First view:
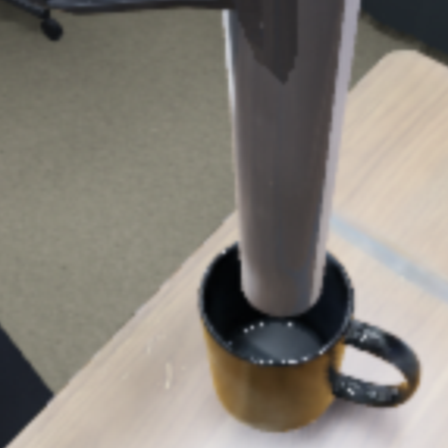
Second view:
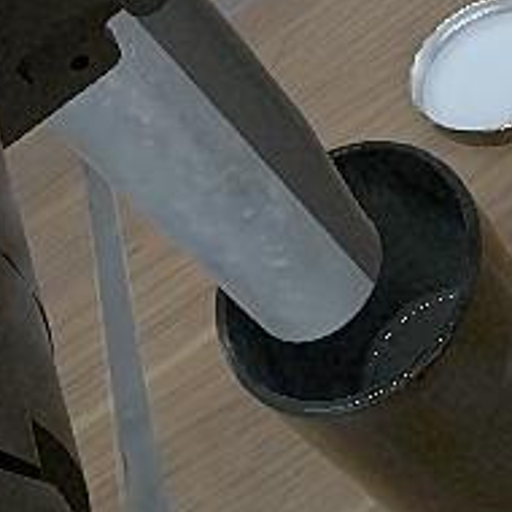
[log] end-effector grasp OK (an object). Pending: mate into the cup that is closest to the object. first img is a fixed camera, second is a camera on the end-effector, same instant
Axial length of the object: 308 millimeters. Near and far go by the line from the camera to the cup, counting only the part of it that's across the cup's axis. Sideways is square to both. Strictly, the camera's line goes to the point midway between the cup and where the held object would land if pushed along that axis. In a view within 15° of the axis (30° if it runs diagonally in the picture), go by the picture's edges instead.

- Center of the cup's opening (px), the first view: [277, 295]
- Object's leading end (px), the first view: [282, 284]
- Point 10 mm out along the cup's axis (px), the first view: [277, 285]
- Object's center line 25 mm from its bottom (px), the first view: [283, 257]
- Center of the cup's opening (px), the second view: [336, 260]
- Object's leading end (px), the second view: [315, 270]
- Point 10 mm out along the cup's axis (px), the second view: [320, 242]
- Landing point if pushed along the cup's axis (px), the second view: [320, 275]
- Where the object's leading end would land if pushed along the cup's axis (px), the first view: [282, 286]
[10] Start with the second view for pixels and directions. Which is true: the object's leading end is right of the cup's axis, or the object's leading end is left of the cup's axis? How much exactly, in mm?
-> 6.8 mm left
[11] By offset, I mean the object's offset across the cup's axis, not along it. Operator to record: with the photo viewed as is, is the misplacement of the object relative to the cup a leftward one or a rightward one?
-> Leftward
